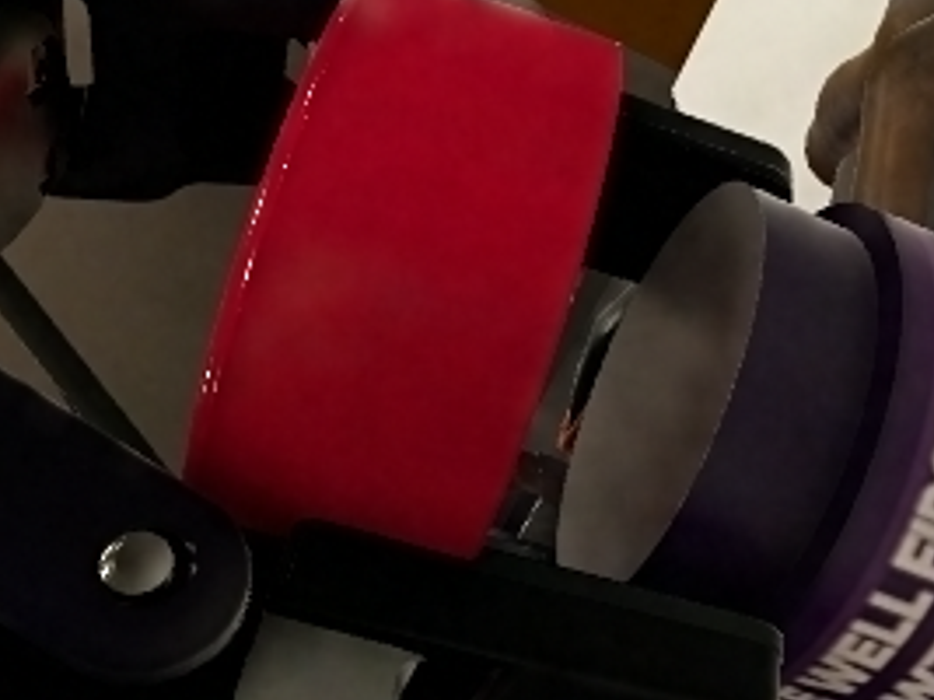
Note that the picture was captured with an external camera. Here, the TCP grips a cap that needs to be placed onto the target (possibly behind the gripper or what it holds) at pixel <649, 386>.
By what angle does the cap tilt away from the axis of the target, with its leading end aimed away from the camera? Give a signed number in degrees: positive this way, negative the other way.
-2.8
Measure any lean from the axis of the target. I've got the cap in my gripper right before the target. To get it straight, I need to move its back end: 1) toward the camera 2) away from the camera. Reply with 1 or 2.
1
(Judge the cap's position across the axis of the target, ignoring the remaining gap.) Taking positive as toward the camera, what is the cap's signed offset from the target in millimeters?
+3.1 mm
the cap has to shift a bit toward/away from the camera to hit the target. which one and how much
away, 3.1 mm
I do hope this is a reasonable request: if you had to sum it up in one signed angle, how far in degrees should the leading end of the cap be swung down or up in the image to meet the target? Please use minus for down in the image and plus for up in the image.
-4.6°
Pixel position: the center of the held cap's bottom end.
(522, 322)
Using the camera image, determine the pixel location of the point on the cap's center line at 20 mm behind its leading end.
(295, 251)
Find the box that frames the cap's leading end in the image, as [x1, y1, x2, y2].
[435, 44, 623, 612]
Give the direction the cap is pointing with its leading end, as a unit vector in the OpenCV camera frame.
[0.93, 0.30, 0.21]
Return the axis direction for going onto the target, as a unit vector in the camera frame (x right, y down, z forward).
[0.89, 0.37, 0.25]
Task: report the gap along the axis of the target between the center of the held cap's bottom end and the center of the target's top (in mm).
13.8 mm
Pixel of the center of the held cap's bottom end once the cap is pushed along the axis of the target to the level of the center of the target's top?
(662, 378)
